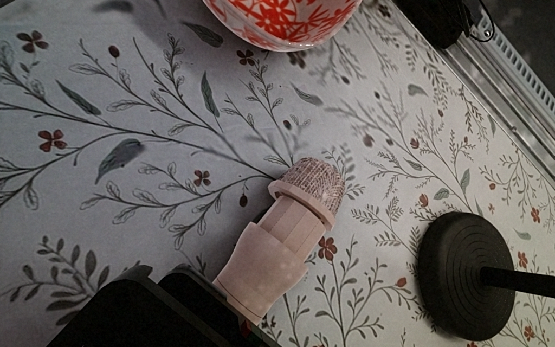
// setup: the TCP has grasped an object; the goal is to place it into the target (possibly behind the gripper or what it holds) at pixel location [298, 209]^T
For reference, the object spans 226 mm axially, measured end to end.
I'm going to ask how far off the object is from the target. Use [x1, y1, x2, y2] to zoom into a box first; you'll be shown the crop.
[190, 137, 400, 347]
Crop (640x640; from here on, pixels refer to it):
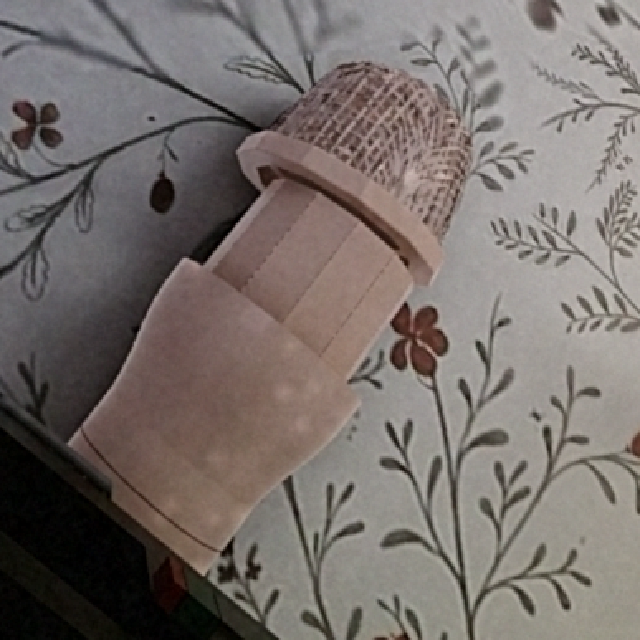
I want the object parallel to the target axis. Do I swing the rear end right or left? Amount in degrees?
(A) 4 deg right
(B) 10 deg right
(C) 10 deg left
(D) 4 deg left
A
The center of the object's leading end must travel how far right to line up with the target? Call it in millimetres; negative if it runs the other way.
-3.6
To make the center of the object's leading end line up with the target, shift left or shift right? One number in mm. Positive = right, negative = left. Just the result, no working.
-3.6
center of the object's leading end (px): x=341, y=234
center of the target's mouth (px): x=331, y=219
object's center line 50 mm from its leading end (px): x=189, y=435
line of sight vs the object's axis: 77 deg
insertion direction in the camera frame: [0.56, -0.77, 0.30]
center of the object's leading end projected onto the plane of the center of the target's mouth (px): x=348, y=224
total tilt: 4 deg
